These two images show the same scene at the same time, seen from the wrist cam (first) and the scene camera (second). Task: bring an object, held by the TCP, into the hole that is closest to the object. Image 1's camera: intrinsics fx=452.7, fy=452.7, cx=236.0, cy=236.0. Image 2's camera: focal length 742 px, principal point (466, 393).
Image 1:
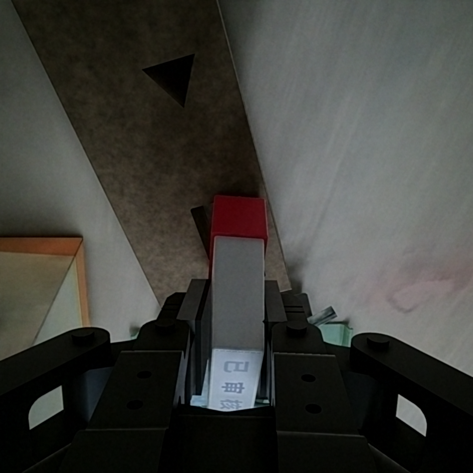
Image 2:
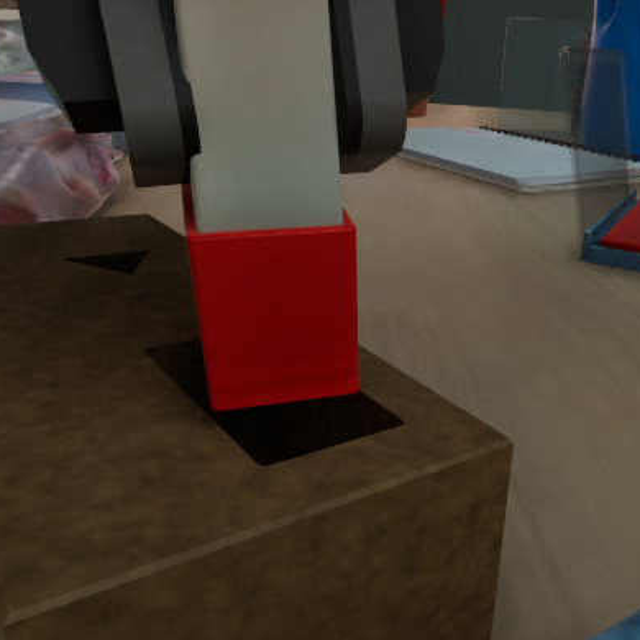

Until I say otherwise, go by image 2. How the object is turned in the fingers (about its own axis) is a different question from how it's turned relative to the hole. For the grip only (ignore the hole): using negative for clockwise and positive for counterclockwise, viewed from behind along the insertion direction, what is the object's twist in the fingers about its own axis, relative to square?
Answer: -4°
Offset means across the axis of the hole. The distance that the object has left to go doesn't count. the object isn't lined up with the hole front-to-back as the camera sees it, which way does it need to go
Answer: forward, toward the camera
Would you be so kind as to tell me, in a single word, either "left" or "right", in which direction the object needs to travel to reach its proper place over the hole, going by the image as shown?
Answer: left
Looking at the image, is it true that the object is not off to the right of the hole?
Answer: No
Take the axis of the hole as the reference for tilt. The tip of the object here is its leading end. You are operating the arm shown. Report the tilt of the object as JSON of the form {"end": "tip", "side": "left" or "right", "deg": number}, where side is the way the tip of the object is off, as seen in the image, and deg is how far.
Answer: {"end": "tip", "side": "right", "deg": 2}
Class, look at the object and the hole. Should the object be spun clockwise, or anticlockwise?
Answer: anticlockwise
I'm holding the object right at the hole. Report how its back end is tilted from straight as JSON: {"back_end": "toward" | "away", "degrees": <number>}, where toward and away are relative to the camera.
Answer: {"back_end": "toward", "degrees": 5}
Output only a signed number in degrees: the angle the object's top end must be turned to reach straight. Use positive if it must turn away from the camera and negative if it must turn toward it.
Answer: 5
